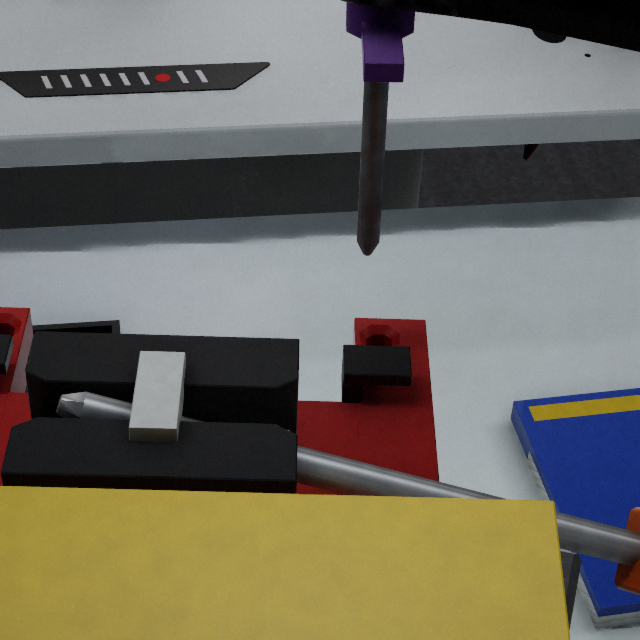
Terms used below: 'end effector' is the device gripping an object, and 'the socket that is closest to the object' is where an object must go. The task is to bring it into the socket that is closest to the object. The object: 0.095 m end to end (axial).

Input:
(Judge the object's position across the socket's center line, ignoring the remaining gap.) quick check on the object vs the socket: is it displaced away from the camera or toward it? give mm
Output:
away from the camera, 2 mm
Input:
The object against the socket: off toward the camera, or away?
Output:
away
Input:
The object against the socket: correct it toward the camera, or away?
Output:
toward the camera
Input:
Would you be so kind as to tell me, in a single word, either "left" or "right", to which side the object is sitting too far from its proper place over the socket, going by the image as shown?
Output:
left
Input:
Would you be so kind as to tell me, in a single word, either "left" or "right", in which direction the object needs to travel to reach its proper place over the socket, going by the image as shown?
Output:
right
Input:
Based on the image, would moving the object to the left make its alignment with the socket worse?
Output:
Yes
